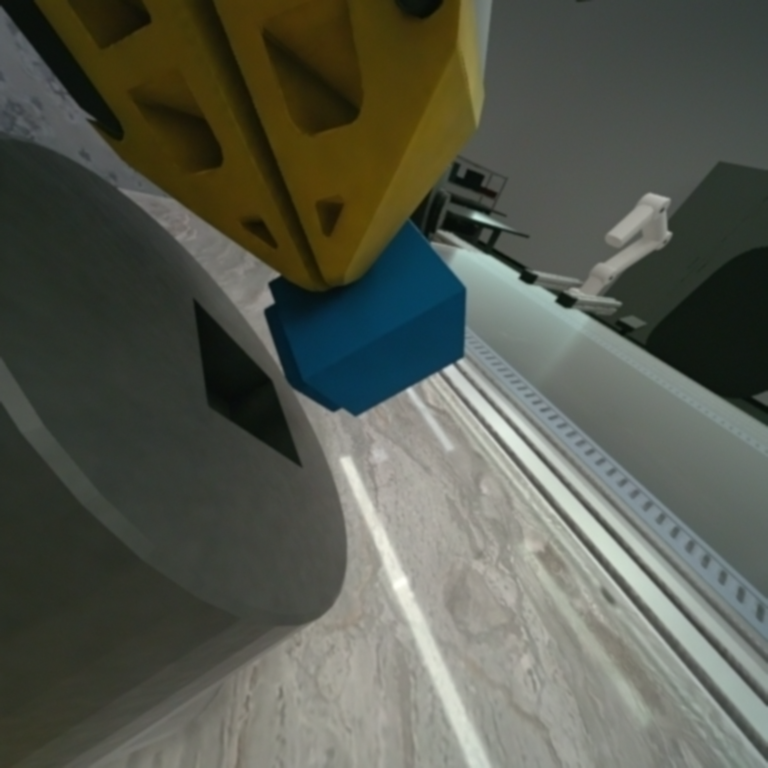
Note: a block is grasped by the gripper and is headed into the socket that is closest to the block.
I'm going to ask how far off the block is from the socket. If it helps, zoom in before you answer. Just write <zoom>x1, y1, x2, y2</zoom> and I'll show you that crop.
<zoom>70, 180, 450, 560</zoom>
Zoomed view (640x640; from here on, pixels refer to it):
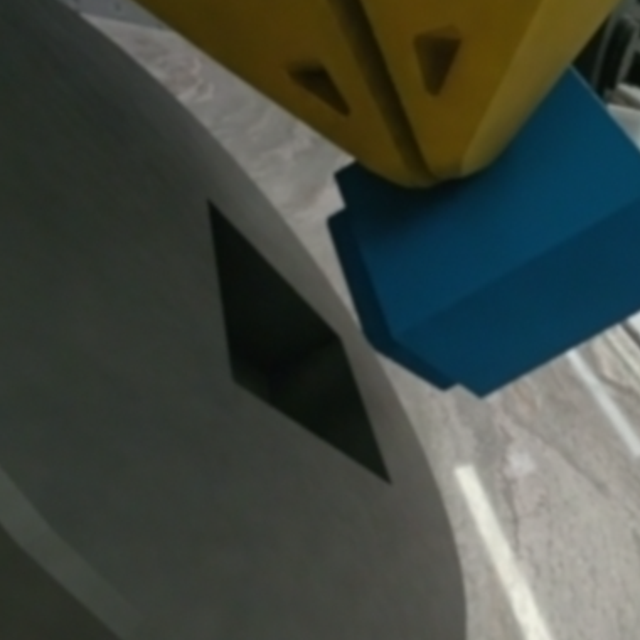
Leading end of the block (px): (389, 311)
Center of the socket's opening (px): (305, 350)
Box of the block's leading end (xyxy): [320, 209, 448, 397]
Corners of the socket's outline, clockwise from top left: (206, 196), (340, 336), (392, 486), (232, 380)
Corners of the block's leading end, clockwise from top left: (320, 209), (404, 288), (448, 397), (365, 347)
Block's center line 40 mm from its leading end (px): (598, 192)
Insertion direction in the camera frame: [-0.86, 0.49, -0.12]
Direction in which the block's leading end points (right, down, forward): [-0.87, 0.48, 0.05]
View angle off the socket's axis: 74°
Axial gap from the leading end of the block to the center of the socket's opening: 13.5 mm
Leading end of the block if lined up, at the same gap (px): (384, 308)
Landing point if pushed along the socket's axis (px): (316, 350)
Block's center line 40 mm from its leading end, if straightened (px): (590, 203)
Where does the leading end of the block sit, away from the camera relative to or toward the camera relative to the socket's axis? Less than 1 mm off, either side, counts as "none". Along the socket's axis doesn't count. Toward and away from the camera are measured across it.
Away
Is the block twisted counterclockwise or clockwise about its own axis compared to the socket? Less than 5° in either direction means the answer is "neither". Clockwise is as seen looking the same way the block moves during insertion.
Counterclockwise
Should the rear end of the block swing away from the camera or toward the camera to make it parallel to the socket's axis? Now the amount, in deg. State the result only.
Away, 10°
